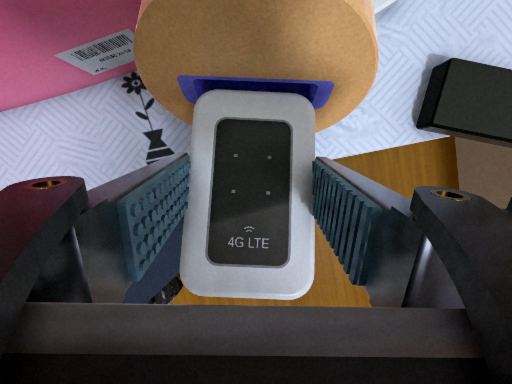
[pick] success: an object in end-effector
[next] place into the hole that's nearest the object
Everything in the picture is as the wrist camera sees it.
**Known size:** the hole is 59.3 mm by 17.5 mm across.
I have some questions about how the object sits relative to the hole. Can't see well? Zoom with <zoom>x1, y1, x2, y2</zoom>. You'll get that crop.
<zoom>160, 30, 470, 340</zoom>
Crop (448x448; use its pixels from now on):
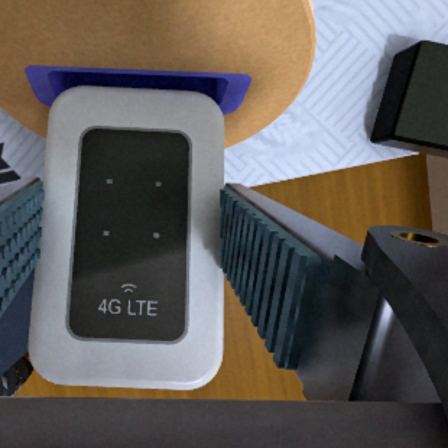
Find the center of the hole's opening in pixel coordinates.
(137, 92)
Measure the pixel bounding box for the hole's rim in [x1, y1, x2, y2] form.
[49, 70, 225, 109]
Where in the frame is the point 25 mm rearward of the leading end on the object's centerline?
(134, 167)
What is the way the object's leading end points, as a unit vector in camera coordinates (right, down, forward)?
[0.04, -0.99, 0.16]
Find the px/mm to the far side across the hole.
1.9
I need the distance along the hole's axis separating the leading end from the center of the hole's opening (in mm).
2
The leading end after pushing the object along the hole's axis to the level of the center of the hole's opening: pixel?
(138, 91)
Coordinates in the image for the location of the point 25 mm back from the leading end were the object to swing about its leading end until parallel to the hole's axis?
(134, 164)
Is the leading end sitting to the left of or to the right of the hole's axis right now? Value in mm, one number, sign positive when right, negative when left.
0
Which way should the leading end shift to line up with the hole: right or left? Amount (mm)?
0 mm
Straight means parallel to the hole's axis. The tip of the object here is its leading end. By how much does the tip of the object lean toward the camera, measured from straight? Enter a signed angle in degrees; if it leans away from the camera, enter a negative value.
5°
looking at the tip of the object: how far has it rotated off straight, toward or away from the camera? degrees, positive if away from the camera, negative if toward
-5°
